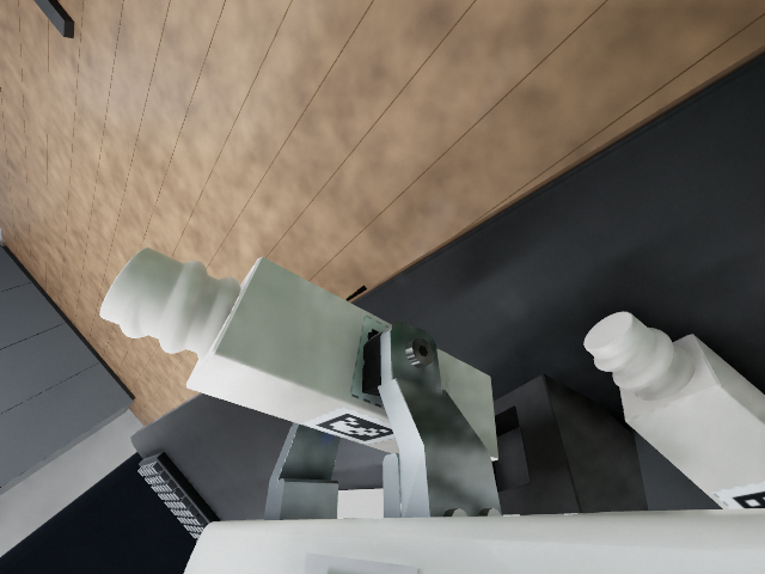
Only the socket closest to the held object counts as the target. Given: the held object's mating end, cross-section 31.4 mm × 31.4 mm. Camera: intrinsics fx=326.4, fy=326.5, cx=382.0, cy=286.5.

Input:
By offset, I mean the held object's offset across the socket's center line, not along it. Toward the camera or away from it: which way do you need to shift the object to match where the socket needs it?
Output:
Away
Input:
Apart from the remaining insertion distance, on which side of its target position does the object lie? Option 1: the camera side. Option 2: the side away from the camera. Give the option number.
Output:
1
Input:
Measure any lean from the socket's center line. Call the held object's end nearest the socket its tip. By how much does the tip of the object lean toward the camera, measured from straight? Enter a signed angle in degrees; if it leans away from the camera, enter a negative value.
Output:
-10°
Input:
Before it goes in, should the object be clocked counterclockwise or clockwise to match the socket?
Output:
counterclockwise
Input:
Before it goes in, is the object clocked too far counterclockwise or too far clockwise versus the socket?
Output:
clockwise
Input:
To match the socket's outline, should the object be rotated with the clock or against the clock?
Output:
against
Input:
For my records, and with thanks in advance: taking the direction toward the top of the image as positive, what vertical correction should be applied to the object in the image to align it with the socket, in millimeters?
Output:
-6.0 mm
